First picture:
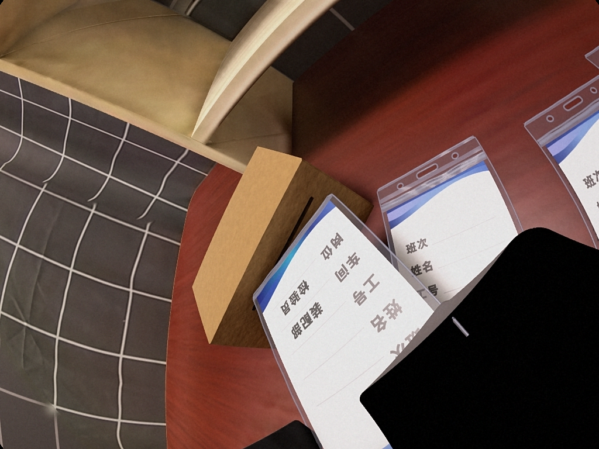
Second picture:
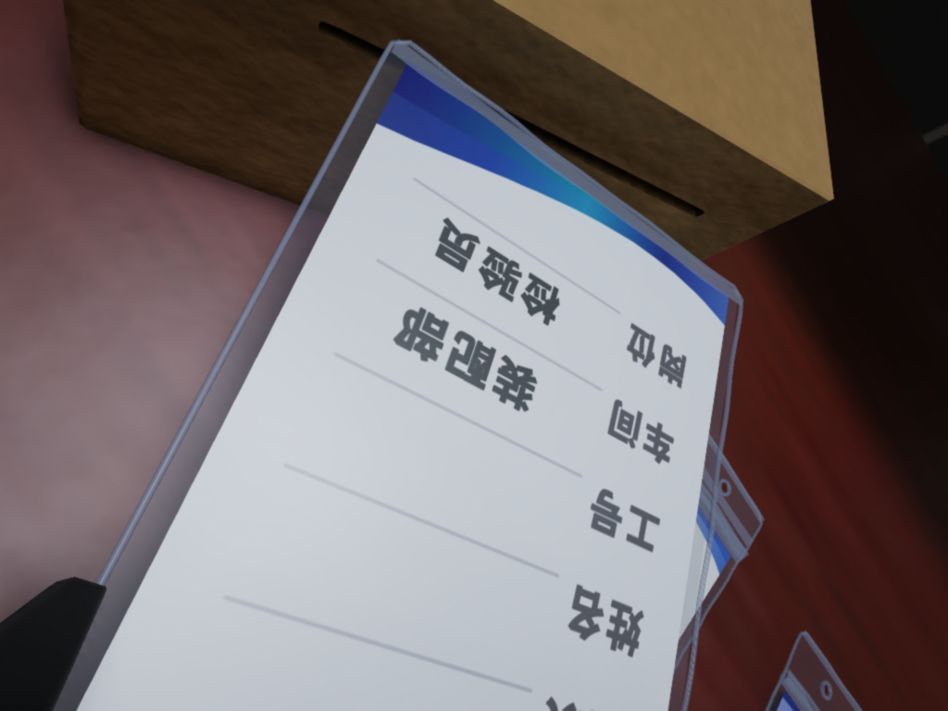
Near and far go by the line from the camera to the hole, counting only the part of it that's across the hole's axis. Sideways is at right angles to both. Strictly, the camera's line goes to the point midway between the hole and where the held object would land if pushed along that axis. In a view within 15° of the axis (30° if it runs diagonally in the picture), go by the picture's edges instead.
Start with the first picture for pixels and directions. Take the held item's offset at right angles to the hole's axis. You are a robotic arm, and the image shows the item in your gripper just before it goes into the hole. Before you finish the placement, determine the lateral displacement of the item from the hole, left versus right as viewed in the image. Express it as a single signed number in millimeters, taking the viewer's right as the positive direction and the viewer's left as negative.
+5.4 mm
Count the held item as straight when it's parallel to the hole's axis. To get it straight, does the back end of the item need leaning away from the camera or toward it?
Toward the camera
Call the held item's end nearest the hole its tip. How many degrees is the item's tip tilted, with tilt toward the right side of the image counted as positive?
11°
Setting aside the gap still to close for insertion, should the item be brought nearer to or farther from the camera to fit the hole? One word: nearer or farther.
farther
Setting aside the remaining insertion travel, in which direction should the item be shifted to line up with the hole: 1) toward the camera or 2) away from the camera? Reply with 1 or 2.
2
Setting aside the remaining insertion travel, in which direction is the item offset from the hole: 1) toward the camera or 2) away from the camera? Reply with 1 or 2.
1
